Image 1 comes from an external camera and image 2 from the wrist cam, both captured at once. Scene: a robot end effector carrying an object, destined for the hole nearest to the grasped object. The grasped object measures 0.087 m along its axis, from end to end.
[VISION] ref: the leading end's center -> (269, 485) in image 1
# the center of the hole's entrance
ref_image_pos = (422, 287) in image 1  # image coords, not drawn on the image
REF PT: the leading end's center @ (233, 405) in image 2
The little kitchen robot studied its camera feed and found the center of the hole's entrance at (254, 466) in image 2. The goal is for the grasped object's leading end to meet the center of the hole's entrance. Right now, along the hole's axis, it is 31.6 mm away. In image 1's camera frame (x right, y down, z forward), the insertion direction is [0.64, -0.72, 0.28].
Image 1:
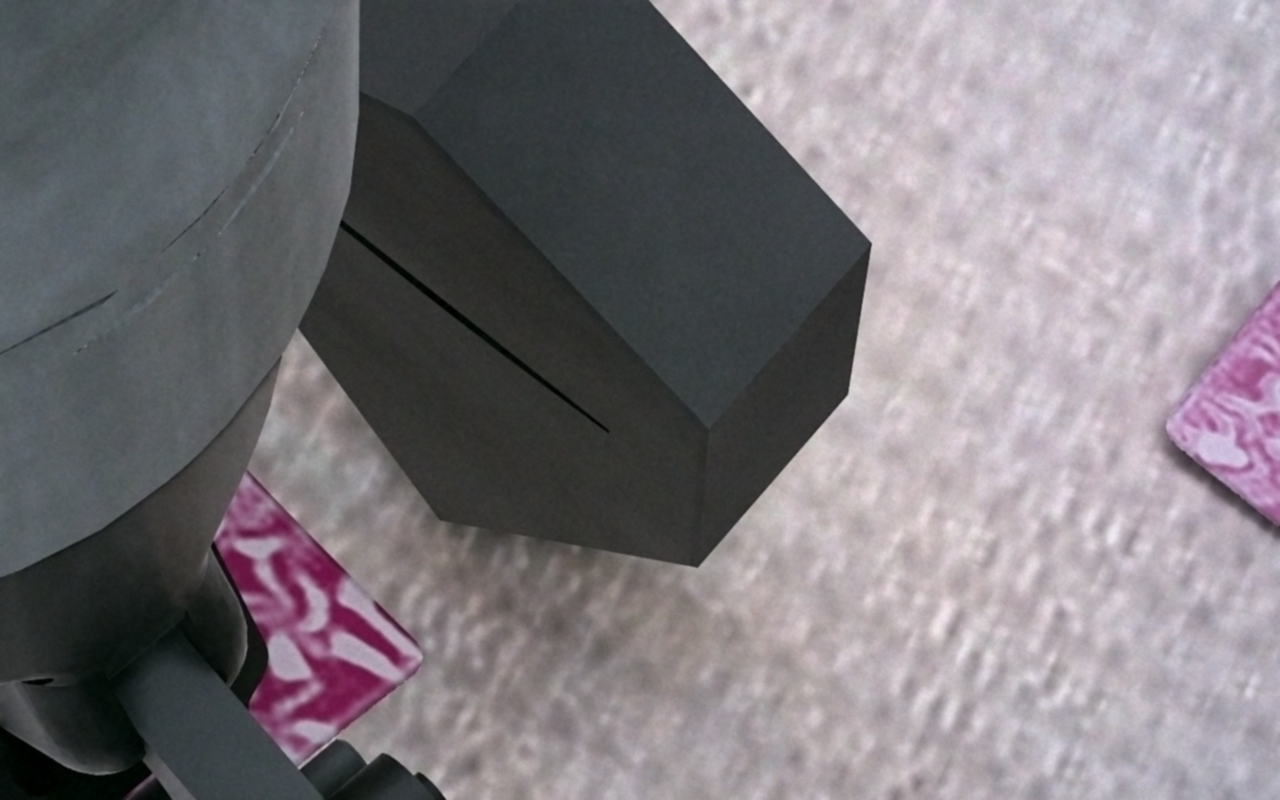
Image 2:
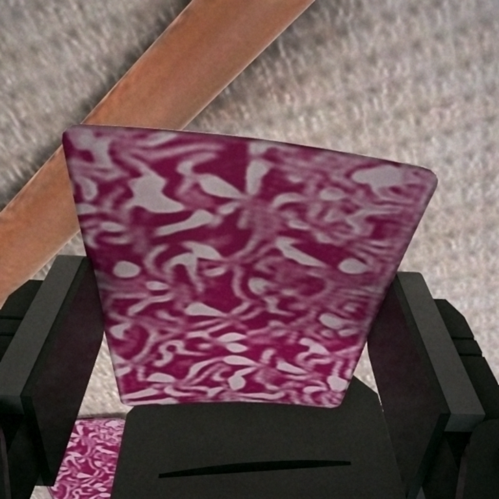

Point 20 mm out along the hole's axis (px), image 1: (313, 406)
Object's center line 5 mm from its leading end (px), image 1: (238, 508)
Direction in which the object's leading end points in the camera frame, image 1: [0.70, -0.53, 0.48]
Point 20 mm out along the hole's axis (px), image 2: (248, 423)
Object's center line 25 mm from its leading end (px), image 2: (235, 355)
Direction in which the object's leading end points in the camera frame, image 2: [-0.05, 0.68, 0.73]
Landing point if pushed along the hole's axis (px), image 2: (243, 476)
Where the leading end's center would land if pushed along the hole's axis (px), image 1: (442, 295)
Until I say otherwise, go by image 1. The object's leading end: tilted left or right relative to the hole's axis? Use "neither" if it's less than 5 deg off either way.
Right
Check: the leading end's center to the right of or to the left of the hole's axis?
Right
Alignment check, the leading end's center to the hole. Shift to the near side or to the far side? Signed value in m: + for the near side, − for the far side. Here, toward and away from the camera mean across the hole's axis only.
-0.0037
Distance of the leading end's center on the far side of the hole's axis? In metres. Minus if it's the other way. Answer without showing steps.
-0.0037
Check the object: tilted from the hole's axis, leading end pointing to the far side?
Yes
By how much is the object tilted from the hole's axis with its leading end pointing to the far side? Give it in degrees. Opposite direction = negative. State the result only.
+12.2
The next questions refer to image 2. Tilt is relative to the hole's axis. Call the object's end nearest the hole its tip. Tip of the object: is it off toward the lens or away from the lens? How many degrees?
Away from the lens, 15.1°
